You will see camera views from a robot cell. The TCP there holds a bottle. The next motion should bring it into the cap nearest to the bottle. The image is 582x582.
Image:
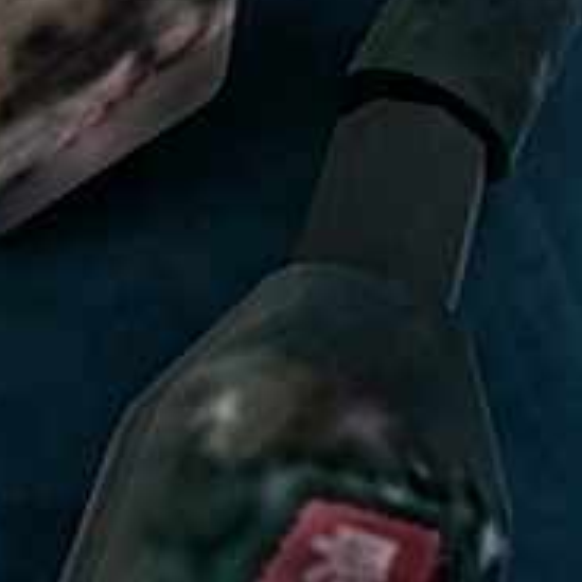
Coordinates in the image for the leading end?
(412, 149)

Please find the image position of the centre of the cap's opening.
(423, 130)

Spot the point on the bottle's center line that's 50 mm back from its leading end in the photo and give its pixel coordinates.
(318, 471)

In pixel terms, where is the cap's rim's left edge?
(349, 91)

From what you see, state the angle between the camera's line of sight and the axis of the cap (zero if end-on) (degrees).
61 degrees

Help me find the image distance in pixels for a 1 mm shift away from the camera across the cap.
3.2

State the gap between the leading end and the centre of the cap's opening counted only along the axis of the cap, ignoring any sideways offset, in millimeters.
5.1 mm

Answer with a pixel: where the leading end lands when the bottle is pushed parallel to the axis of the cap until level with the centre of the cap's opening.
(426, 122)

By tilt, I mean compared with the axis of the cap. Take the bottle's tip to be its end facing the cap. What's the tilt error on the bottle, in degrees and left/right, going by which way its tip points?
10° left

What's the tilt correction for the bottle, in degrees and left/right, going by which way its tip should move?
10° right

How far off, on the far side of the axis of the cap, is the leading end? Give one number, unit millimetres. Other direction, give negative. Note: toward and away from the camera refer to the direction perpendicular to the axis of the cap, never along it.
-2.7

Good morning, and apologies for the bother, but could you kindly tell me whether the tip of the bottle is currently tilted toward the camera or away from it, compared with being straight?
Away

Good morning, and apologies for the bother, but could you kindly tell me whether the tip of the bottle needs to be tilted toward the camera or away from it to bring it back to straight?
Toward
